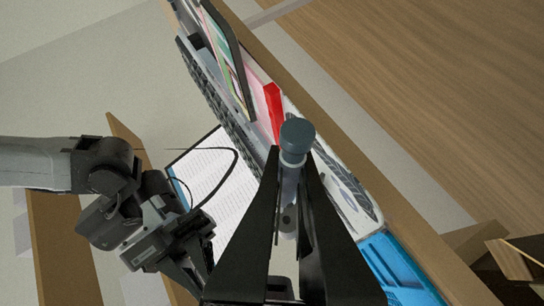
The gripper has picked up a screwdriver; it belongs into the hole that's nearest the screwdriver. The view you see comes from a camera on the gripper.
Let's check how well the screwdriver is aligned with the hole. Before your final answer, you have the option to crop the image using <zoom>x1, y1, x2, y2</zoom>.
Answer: <zoom>250, 180, 350, 280</zoom>
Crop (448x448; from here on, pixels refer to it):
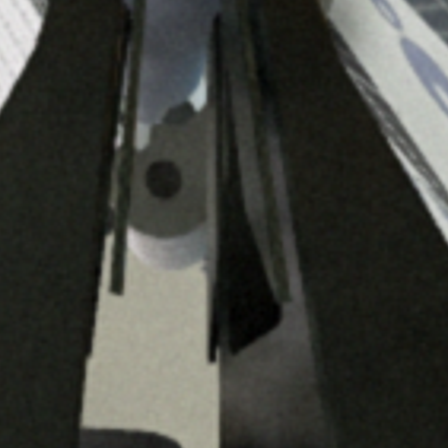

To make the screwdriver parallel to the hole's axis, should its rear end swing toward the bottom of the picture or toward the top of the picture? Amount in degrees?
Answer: down, 6°

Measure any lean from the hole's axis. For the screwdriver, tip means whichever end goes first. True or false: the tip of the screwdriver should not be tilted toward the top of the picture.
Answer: False

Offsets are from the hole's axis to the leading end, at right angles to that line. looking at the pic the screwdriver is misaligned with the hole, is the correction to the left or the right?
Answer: to the right

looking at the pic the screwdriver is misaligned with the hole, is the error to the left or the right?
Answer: to the left

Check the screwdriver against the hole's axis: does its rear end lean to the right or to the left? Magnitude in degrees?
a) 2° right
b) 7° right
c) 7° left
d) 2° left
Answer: b

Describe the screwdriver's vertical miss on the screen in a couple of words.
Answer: Too far down

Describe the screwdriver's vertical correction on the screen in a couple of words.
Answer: Move it up
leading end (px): (139, 148)
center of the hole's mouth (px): (163, 179)
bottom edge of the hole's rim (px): (163, 198)
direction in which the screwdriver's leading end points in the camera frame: [-0.04, 0.54, 0.84]
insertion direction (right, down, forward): [0.09, 0.45, 0.89]

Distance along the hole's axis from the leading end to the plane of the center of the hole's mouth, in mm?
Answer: Unclear from nearly end-on: about 22 to 46 mm. A side view would settle it.
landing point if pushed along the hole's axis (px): (148, 188)
